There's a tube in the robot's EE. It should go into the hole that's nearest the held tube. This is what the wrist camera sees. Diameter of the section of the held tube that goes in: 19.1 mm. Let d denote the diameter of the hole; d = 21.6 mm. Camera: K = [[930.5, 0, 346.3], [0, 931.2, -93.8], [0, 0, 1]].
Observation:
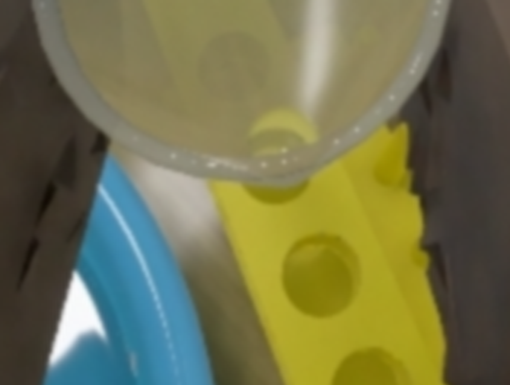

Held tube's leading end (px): (283, 147)
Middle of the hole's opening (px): (275, 165)
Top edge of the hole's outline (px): (277, 126)
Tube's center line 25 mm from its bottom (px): (282, 142)
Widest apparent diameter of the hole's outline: 78 px
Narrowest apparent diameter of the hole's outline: 76 px
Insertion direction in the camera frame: [-0.08, 0.46, 0.88]
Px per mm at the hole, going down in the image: 3.6
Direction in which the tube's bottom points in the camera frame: [-0.05, 0.29, 0.96]
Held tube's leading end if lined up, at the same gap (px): (277, 136)
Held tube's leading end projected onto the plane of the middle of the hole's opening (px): (281, 174)
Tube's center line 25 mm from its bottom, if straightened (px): (286, 121)

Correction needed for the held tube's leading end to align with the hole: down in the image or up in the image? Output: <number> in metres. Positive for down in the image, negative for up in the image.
-0.003

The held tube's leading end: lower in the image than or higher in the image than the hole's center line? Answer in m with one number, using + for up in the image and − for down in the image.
-0.003

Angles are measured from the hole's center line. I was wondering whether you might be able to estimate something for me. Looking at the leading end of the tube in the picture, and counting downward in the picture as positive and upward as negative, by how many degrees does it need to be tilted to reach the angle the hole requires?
+11°

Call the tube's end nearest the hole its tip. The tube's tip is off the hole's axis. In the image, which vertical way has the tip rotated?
Up

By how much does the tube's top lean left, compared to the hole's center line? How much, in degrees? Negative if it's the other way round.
1
